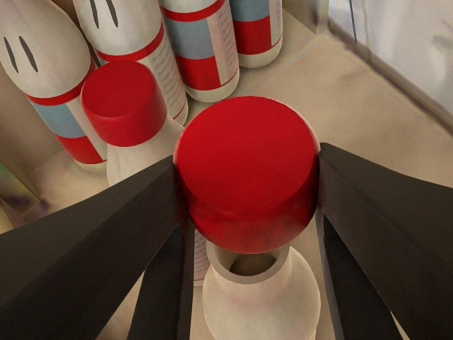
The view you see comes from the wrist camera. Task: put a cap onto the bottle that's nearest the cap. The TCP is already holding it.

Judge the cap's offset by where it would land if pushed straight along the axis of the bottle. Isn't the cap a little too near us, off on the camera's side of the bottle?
Yes
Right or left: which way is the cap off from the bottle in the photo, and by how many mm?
Right, 3.0 mm
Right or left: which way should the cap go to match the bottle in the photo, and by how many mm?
Left, 3.0 mm
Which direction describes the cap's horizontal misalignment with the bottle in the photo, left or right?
Right
